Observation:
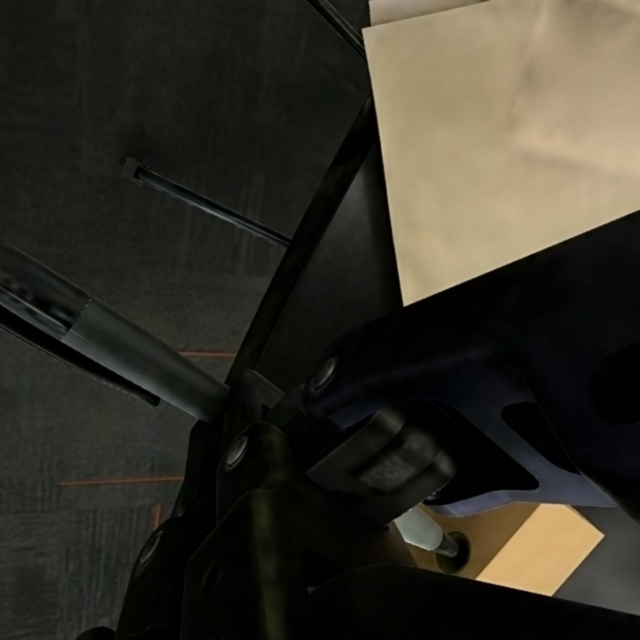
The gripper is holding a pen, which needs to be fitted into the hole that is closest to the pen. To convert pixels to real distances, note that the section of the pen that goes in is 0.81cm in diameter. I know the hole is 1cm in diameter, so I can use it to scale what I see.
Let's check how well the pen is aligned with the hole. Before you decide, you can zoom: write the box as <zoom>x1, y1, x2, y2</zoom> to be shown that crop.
<zoom>350, 490, 490, 630</zoom>
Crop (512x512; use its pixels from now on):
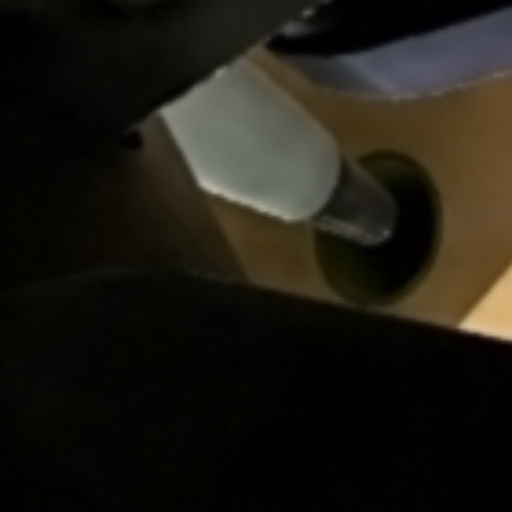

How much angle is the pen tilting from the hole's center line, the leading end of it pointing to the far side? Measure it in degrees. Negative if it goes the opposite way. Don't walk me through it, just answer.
-6

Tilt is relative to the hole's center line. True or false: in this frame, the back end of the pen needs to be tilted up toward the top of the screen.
False

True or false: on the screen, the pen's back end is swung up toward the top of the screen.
True

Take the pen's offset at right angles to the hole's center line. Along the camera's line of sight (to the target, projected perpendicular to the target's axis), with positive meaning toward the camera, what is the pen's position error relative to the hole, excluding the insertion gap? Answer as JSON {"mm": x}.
{"mm": 2}

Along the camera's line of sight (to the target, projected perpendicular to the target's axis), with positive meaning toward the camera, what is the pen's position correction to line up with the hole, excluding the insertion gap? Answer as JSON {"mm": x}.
{"mm": -2}
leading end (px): (377, 219)
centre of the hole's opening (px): (377, 227)
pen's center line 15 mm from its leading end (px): (242, 136)
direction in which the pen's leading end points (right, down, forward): [0.73, 0.56, 0.39]
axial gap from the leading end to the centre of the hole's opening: 0.3 cm
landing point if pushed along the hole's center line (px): (397, 230)
